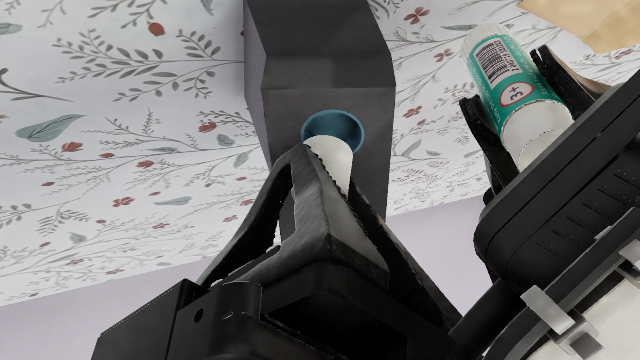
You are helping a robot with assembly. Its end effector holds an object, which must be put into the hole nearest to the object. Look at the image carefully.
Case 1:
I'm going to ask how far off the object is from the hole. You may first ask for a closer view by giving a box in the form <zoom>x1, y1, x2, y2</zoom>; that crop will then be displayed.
<zoom>240, 40, 370, 170</zoom>
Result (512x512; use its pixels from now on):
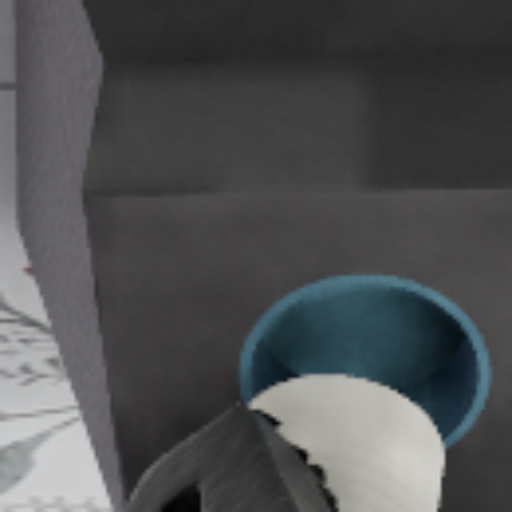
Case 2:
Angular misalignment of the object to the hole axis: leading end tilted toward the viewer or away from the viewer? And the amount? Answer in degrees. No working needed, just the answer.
Toward, 7°
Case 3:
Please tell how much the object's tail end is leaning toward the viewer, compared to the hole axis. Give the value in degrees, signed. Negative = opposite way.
-7
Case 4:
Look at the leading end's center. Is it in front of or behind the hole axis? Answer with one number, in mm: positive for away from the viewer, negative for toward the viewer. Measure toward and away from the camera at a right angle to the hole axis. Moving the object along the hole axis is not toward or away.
-5
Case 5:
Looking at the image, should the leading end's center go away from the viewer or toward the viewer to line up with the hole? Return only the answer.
Away
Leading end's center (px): (340, 447)
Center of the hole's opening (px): (364, 378)
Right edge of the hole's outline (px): (479, 378)
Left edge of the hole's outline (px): (249, 377)
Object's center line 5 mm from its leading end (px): (333, 487)
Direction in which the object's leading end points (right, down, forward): [0.14, -0.76, 0.63]
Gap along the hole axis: 17 mm
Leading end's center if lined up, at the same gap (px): (364, 485)
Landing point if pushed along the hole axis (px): (341, 340)
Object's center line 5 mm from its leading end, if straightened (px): (339, 482)
